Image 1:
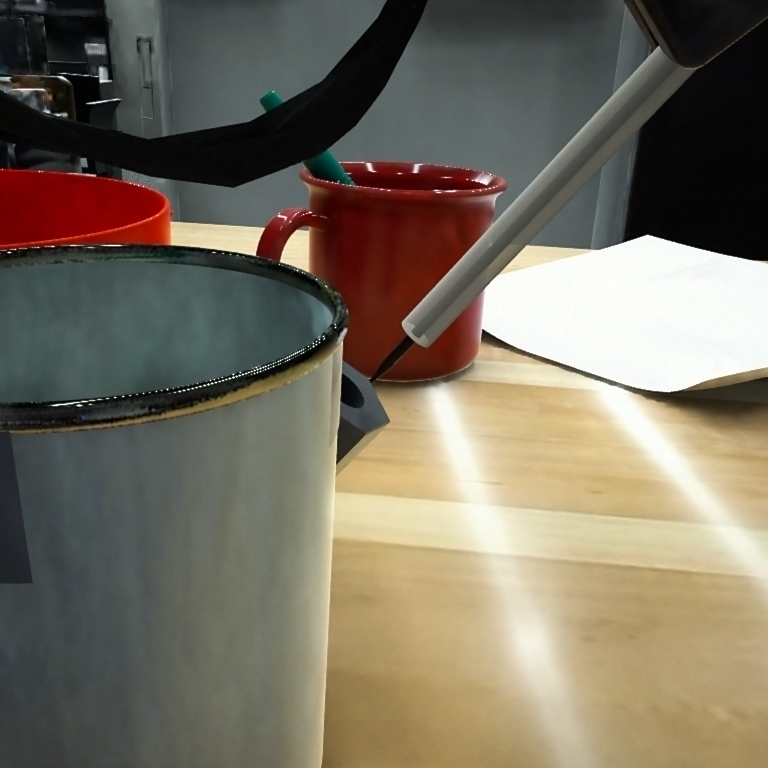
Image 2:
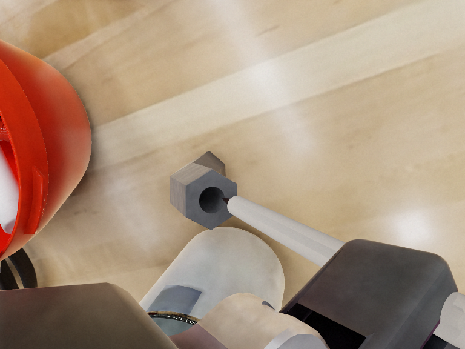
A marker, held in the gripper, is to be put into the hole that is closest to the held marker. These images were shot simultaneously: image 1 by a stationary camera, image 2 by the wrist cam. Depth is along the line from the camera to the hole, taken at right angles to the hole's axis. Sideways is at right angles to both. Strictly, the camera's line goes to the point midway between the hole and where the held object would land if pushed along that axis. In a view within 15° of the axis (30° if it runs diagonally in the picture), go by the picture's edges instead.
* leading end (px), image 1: [370, 381]
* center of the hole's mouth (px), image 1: [343, 388]
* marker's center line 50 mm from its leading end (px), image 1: [522, 221]
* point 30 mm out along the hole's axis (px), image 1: [427, 296]
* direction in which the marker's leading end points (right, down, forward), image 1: [-0.64, 0.66, 0.39]
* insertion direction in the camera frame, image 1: [-0.63, 0.67, 0.39]
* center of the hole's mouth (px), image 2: [212, 200]
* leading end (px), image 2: [223, 198]
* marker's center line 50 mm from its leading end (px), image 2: [276, 225]
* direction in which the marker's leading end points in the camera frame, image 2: [-0.37, -0.12, 0.92]
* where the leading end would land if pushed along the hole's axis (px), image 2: [219, 196]
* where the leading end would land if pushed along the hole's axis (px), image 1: [355, 397]
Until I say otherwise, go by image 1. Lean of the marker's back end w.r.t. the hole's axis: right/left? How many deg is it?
0°
